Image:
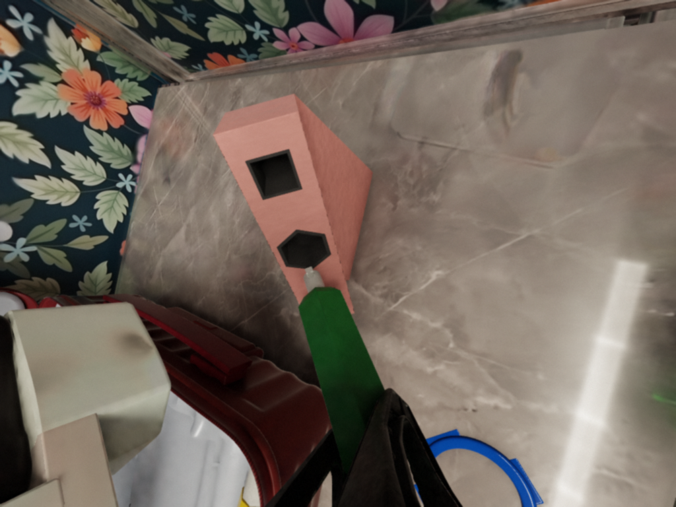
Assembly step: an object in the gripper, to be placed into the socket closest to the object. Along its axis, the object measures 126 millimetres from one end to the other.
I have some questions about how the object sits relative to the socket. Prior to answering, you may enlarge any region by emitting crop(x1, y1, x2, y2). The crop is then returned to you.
crop(210, 217, 500, 507)
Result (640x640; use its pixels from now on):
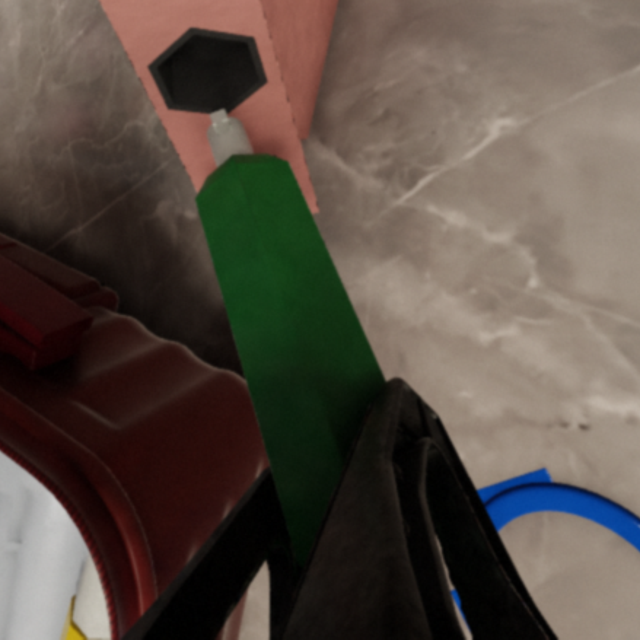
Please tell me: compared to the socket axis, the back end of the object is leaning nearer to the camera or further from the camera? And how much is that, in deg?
3° further
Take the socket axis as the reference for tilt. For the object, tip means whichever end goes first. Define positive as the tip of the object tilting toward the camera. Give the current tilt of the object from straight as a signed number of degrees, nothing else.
3
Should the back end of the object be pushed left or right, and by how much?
Left, 9°
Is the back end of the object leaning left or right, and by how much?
Right, 9°
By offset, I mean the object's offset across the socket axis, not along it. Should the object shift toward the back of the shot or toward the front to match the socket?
Toward the front
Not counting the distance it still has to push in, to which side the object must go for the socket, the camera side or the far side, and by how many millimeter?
To the camera side, 19 mm.
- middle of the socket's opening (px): (209, 74)
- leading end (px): (224, 129)
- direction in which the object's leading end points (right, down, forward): [-0.33, -0.66, 0.68]
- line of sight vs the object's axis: 50°
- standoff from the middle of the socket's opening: 6 mm
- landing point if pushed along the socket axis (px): (222, 116)
